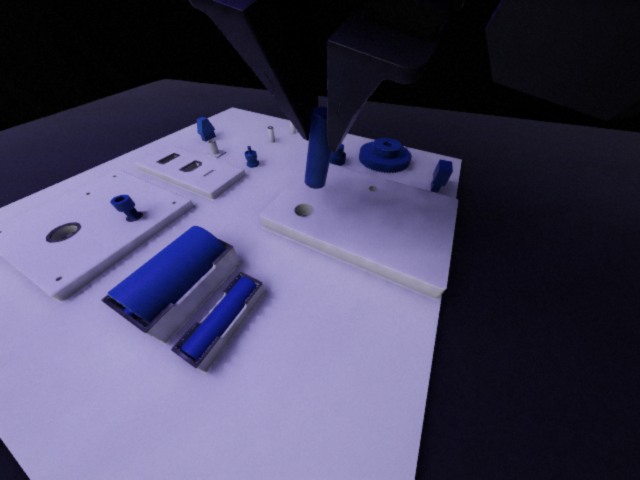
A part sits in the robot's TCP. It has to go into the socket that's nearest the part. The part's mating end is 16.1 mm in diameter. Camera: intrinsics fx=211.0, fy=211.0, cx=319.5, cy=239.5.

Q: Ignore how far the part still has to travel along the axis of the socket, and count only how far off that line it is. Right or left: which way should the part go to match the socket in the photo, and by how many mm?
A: Left, 9.3 mm
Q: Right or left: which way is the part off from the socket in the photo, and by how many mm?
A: Right, 9.3 mm
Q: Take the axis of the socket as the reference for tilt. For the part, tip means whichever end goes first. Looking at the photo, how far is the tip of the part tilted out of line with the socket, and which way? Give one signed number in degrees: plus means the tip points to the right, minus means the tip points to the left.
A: -8°
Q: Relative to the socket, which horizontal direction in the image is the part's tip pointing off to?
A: Left
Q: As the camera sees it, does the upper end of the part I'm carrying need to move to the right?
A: No
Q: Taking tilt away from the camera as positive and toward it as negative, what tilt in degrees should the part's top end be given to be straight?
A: +3°
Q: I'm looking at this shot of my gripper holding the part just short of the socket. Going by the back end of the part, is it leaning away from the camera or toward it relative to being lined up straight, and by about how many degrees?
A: Toward the camera, 3°
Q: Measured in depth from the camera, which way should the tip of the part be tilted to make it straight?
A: Toward the camera
